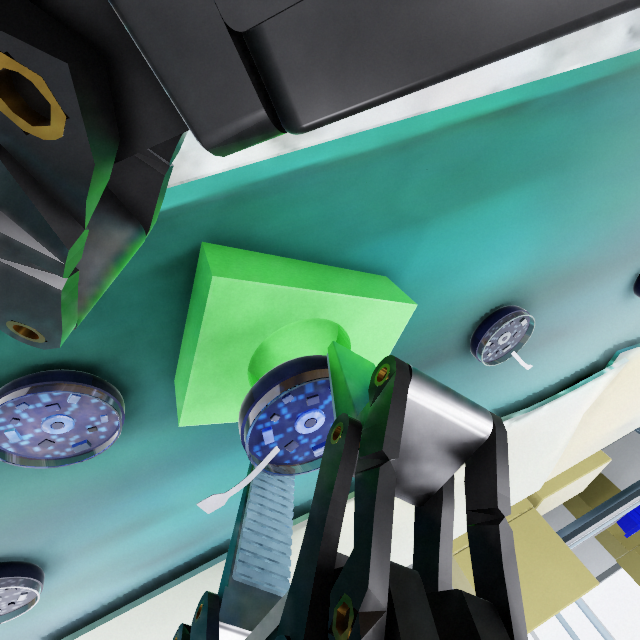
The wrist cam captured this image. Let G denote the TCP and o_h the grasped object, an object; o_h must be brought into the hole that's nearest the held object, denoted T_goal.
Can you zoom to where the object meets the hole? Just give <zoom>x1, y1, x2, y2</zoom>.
<zoom>160, 260, 410, 510</zoom>
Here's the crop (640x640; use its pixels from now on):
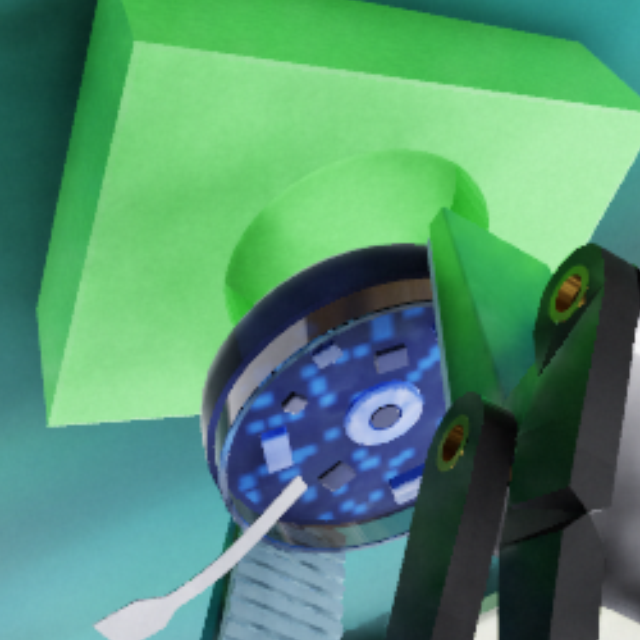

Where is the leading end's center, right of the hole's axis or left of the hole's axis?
Left

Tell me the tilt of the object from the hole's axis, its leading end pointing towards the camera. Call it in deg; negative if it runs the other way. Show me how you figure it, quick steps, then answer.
Leading end at (359, 359)
30 mm back along its center line: (412, 479)
If it were straight, that would be at (417, 485)
The difference has a component of 7.6 px closer to the camera
At about 2.86 px/mm, that's 7.6 / 2.86 = 2.7 mm
Its rear end leans asin(2.7 / 30) = 5° that way, so its leading end points farther from the camera
=> -5

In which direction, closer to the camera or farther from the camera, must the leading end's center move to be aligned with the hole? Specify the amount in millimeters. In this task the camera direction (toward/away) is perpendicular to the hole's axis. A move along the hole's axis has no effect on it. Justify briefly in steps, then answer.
Leading end at (359, 359), hole at (363, 264)
Gap along the axis ≈ 33.0 mm
Pushed straight in, it lands at (311, 253)
Its miss has a component of 33.6 px closer to the camera
Scale that way ≈ 2.91 px/mm
Offset = 33.6 / 2.91 = 11.5 mm
=> Farther, 11.5 mm
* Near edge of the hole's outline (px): (319, 168)
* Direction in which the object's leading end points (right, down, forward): [-0.35, -0.51, 0.79]
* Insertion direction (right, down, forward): [-0.38, -0.57, 0.73]
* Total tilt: 5°
